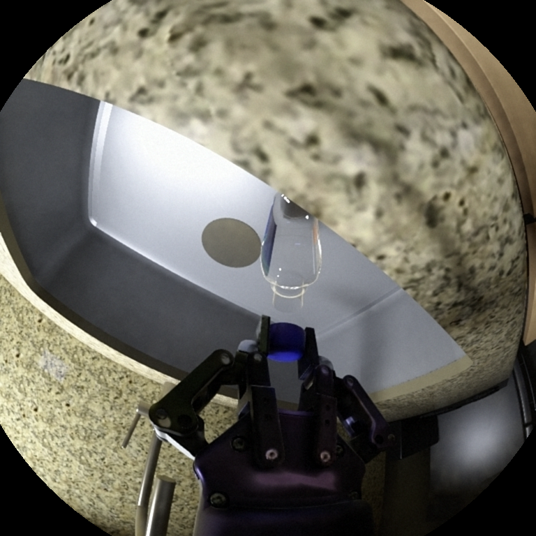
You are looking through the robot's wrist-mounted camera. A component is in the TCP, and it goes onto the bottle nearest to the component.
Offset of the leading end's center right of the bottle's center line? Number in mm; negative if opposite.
0
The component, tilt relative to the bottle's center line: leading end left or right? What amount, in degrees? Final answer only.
0°
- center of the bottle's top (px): (288,287)
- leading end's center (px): (285,332)
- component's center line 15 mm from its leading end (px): (283,350)
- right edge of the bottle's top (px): (305,289)
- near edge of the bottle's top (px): (289,276)
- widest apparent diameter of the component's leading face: 41 px
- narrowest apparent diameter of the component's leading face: 19 px
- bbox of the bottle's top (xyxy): [272, 276, 305, 298]
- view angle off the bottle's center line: 49°
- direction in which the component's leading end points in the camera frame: [0.13, -0.69, 0.71]
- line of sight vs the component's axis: 62°
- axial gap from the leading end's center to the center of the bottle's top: 47 mm
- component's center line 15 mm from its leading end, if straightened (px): (283,350)
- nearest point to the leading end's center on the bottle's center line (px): (284,334)
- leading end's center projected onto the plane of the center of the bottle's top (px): (289,286)
